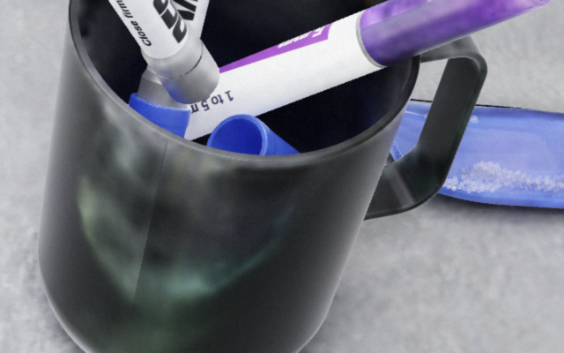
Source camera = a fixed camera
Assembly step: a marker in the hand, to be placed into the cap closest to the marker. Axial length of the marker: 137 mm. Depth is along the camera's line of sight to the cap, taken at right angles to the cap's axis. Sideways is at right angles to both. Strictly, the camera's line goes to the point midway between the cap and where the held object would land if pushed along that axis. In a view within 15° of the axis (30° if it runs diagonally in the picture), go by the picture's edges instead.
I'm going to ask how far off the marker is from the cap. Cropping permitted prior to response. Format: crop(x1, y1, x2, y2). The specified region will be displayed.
crop(70, 0, 360, 290)
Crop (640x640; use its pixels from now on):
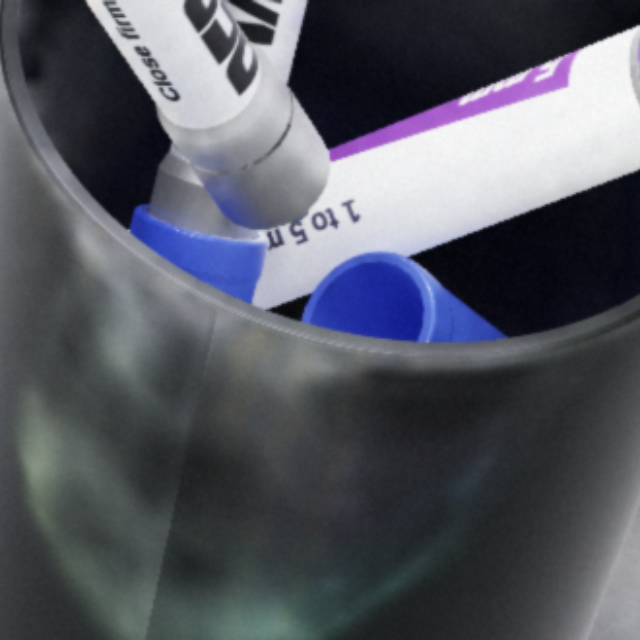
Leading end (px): (297, 214)
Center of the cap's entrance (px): (366, 322)
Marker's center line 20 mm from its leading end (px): (231, 115)
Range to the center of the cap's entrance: 52.5 cm
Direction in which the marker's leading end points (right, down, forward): [0.31, 0.48, 0.82]
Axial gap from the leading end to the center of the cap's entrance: 23.5 mm
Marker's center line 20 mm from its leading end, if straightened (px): (205, 146)
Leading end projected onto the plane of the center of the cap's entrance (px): (399, 289)

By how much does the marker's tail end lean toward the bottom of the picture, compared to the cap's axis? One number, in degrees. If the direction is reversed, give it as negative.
-12

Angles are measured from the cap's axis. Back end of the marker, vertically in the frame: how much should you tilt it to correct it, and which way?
12°, down

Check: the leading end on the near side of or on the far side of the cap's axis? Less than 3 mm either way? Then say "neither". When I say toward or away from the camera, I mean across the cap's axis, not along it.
neither

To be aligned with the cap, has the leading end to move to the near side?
No
